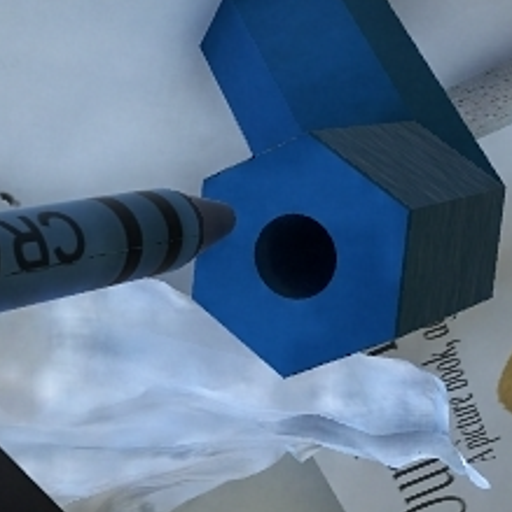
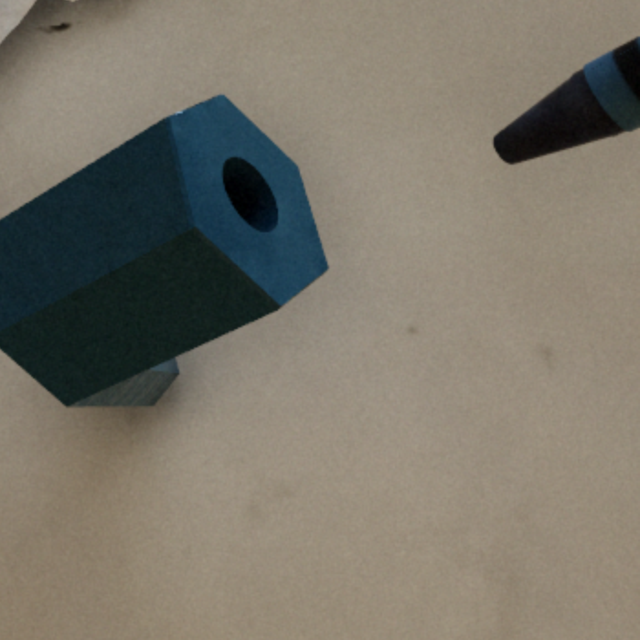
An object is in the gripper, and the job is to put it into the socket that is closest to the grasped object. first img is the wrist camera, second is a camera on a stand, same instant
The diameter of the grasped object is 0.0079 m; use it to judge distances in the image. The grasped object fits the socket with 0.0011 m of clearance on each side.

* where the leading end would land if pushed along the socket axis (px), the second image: [288, 254]
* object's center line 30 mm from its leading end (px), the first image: [58, 249]
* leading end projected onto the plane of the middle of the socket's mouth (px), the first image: [333, 197]
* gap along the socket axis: 29.2 mm
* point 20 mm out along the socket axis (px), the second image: [384, 121]
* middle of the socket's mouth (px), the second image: [250, 194]
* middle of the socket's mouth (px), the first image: [294, 256]
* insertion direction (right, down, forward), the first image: [0.59, -0.08, 0.80]
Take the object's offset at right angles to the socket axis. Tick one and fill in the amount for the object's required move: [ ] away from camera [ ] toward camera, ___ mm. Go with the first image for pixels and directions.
Away from camera, 6.3 mm
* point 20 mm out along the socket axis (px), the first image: [219, 276]
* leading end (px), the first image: [221, 218]
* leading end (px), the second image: [500, 151]
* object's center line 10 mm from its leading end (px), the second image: [586, 108]
